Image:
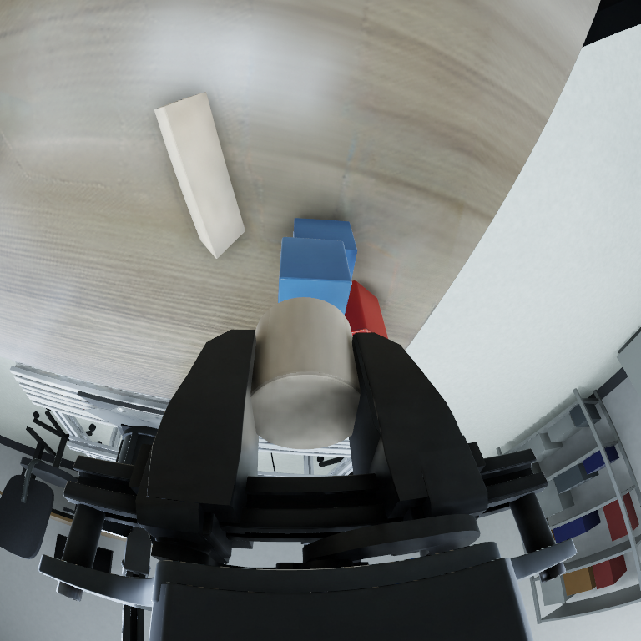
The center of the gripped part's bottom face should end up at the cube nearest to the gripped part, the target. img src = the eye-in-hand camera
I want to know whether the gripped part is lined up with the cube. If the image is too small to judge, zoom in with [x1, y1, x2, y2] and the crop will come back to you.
[110, 100, 470, 460]
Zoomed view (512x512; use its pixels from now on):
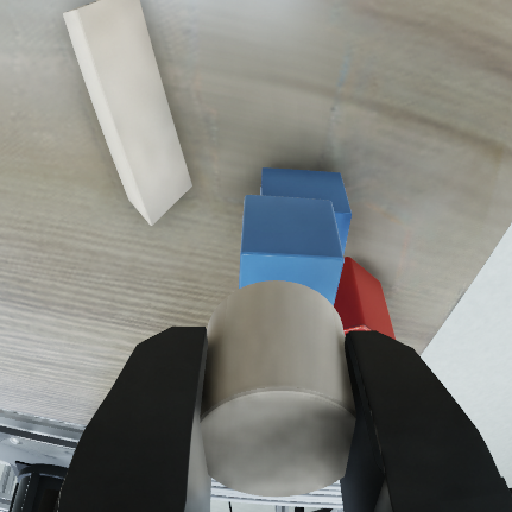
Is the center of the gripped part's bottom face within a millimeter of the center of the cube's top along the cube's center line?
No
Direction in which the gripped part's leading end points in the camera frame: [-0.06, -0.57, 0.82]
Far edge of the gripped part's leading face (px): (278, 386)
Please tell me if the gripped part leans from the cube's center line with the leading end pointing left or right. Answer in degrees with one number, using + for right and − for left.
0
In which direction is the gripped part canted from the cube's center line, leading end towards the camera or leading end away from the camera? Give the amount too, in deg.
11° away
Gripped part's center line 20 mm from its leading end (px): (277, 405)
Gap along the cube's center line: 26.9 mm
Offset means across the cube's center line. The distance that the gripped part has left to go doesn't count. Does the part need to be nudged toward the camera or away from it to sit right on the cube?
Away from it
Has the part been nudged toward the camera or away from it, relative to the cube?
Toward it
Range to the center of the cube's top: 12.6 cm
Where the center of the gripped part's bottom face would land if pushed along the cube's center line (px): (273, 258)
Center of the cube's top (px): (287, 296)
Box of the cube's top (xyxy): [236, 252, 346, 333]
